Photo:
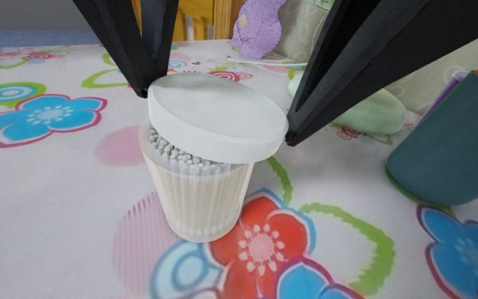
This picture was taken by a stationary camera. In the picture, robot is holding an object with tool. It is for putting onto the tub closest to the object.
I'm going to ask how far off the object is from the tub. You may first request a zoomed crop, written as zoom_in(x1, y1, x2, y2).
zoom_in(90, 0, 370, 280)
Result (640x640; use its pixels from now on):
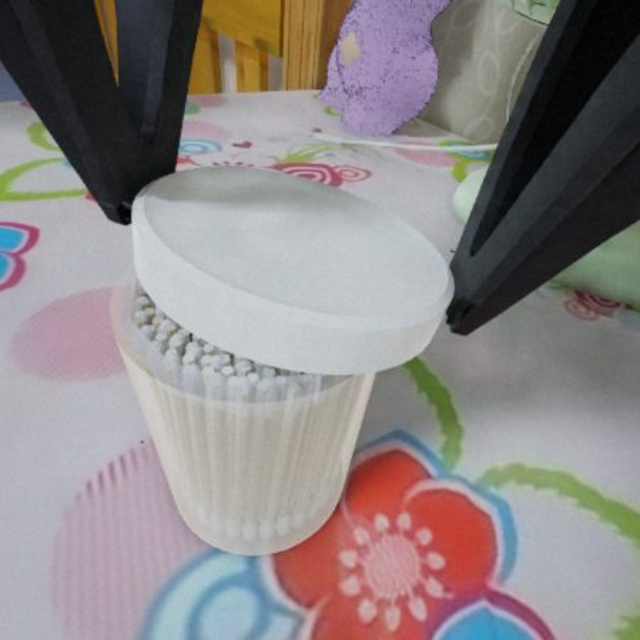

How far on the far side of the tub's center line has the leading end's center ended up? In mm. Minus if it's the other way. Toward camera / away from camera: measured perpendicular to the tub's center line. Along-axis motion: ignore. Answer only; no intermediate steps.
-2.4

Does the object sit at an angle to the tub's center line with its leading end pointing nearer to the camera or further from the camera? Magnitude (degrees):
nearer, 5°

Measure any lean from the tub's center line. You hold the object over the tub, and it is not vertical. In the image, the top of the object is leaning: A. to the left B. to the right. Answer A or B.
B

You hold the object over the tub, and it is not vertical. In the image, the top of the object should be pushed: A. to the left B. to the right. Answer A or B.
A

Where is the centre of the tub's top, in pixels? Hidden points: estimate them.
(260, 290)

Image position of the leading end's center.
(298, 270)

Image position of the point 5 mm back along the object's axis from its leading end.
(303, 247)

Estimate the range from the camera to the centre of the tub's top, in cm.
8.3 cm

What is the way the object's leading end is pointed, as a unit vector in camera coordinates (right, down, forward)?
[-0.27, 0.76, 0.60]

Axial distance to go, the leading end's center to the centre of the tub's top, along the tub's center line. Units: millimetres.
6.9 mm

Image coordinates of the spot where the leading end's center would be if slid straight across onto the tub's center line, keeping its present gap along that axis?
(260, 261)

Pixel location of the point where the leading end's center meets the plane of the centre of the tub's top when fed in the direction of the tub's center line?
(295, 300)
